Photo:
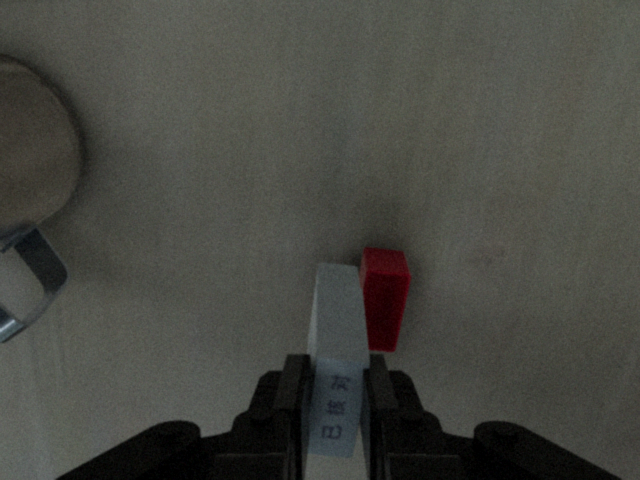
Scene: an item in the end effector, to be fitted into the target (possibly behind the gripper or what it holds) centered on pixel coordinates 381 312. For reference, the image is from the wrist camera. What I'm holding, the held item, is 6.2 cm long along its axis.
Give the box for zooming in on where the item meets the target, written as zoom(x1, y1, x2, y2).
zoom(180, 180, 480, 480)
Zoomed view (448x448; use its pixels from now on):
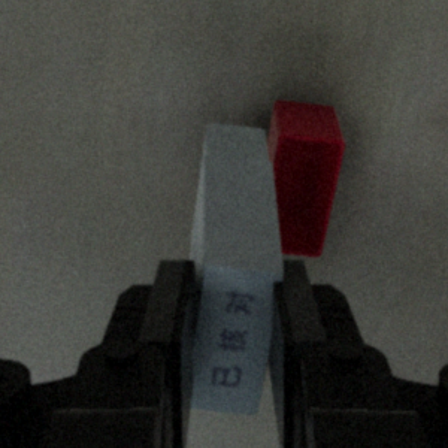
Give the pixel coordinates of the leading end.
[227, 185]
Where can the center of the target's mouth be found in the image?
[300, 198]
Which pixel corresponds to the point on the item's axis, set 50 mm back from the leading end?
[230, 304]
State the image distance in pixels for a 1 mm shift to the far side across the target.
3.2
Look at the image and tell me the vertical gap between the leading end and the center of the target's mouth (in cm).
0.3 cm
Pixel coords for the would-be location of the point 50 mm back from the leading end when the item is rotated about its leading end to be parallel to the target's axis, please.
[227, 312]
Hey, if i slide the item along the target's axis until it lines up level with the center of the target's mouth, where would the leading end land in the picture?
[227, 179]
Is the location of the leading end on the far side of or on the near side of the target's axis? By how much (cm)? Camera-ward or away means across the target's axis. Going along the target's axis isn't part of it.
Near side, 0.8 cm
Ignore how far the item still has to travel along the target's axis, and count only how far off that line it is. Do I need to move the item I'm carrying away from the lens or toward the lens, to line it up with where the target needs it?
I need to move it away from the lens.
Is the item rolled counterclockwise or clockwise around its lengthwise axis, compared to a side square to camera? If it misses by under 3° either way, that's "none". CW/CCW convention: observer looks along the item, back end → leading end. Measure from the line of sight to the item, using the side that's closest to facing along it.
Clockwise
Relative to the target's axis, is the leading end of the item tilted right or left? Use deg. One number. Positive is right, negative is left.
-1
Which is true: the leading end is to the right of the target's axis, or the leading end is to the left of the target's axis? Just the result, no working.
Left
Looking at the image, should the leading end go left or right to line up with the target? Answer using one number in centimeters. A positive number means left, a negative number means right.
-1.9
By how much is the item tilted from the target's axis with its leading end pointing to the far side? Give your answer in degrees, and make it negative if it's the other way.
2
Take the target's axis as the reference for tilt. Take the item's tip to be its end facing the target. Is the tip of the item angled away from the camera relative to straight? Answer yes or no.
yes
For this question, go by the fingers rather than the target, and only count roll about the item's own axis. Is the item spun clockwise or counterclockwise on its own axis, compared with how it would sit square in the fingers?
Clockwise
